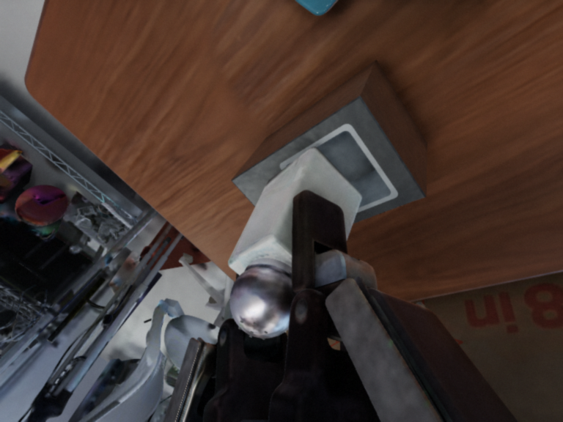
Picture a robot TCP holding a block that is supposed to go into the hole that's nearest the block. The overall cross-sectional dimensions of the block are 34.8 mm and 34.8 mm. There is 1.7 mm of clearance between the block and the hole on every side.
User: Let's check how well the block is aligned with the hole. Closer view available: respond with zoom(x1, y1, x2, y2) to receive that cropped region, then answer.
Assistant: zoom(160, 60, 460, 360)
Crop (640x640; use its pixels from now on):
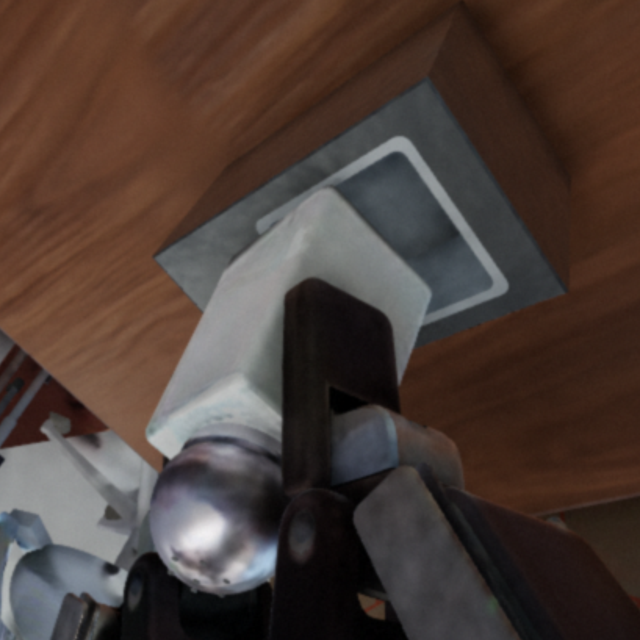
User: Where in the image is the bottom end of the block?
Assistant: [329, 272]
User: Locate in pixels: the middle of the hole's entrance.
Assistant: [376, 256]
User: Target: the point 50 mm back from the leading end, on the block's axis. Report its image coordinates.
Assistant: [259, 434]
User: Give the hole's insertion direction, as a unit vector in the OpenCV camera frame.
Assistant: [0.34, -0.61, 0.71]
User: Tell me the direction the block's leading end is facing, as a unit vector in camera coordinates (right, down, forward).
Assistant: [0.32, -0.63, 0.71]
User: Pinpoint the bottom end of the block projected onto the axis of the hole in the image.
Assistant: [373, 265]
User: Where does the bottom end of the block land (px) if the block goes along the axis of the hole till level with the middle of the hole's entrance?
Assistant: [333, 263]
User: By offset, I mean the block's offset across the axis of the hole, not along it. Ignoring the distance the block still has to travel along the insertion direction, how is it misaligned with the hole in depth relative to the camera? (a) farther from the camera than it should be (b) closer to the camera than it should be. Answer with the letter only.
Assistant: a
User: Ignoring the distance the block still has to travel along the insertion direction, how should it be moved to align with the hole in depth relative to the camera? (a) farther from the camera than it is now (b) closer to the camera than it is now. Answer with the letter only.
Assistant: b
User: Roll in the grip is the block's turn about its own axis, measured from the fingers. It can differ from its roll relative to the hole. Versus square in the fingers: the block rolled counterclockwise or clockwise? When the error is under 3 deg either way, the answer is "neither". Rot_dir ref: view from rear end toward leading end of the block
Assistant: neither
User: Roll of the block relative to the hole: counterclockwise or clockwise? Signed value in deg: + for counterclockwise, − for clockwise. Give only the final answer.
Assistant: 6
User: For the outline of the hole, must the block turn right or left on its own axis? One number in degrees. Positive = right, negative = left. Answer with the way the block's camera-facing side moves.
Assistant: 6
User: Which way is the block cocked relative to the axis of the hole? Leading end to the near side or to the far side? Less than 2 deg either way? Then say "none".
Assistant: none
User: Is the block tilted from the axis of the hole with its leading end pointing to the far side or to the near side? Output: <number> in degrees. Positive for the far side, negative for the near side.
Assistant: -1
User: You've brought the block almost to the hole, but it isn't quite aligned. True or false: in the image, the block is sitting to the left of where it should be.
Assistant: True
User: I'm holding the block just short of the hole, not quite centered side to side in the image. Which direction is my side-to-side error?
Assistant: Leftward.
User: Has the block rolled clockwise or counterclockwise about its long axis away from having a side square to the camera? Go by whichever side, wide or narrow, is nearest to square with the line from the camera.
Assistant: clockwise
